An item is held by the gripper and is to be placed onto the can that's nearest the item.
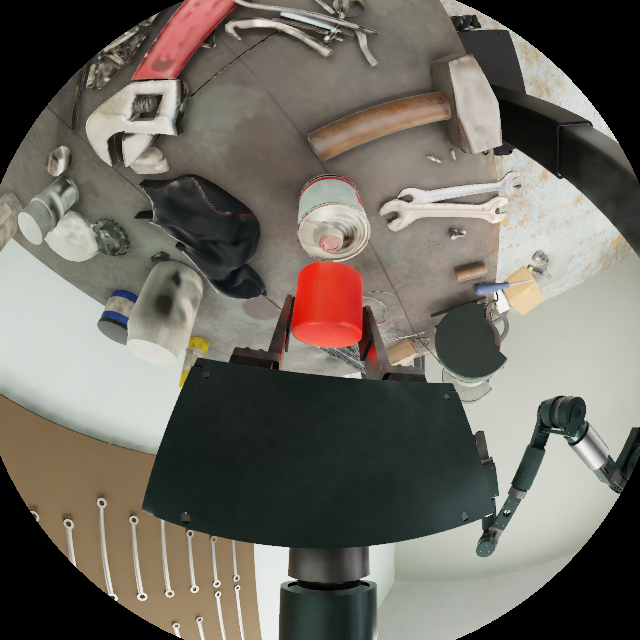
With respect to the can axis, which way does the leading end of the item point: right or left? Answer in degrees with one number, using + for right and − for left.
+6

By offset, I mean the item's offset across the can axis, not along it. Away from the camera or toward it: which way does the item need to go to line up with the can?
toward

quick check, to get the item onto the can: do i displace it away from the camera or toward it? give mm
toward the camera, 14.5 mm

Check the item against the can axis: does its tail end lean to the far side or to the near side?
far side

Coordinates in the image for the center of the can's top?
(330, 243)

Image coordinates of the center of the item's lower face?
(330, 281)

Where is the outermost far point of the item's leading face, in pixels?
(331, 298)

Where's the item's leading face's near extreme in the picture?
(327, 261)

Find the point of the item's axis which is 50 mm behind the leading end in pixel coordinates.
(326, 335)

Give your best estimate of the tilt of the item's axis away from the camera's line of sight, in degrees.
55 degrees

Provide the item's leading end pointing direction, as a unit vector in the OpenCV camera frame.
[0.08, -0.90, 0.43]

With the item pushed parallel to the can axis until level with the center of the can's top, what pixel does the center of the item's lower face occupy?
(328, 255)
